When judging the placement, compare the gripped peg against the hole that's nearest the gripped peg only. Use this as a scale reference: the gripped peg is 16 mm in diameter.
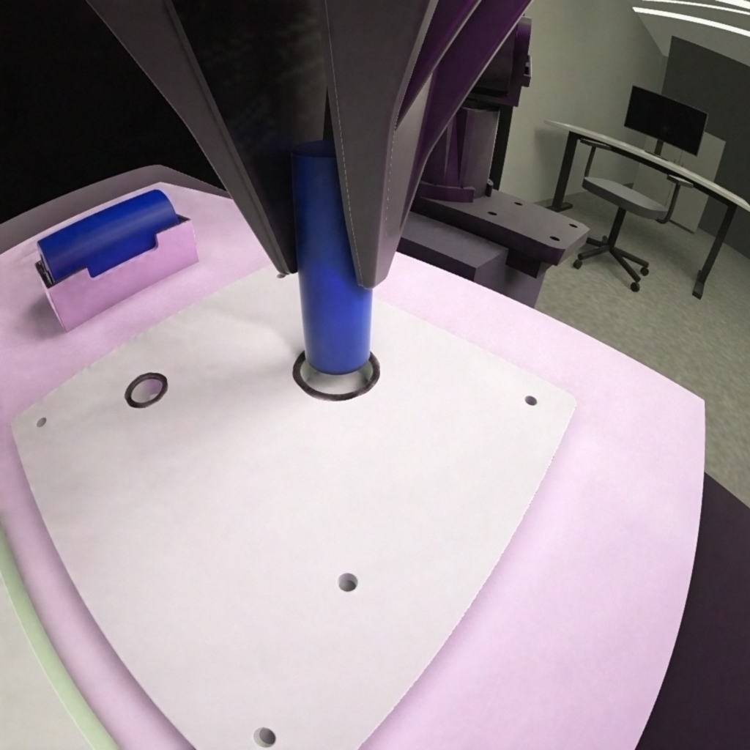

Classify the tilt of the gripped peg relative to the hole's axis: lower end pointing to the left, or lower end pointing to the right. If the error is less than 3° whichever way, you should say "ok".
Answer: ok
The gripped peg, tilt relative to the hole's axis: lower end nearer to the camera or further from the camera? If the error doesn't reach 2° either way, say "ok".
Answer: ok
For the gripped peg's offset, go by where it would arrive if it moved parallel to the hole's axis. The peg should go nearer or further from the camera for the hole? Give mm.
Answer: Nearer, 2 mm.
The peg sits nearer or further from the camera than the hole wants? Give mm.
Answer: Further, 2 mm.
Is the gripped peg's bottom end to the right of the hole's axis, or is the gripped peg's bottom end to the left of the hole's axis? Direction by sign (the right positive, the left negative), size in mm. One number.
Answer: 0
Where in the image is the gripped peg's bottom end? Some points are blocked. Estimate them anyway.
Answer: (337, 354)
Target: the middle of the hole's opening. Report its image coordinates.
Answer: (336, 367)
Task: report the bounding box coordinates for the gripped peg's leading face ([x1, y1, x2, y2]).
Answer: [305, 334, 369, 376]
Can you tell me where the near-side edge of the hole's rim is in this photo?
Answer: (337, 394)
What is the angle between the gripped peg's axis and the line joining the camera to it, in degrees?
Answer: 48.8°
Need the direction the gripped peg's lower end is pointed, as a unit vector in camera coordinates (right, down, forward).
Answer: [-0.04, 0.72, 0.70]
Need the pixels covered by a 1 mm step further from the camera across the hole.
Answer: 2.7
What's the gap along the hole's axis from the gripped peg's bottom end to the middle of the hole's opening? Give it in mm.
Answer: 3 mm
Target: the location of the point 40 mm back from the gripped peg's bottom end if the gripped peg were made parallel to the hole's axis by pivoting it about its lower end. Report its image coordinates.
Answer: (337, 195)
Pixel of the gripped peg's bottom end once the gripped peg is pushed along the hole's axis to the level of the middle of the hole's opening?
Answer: (337, 362)
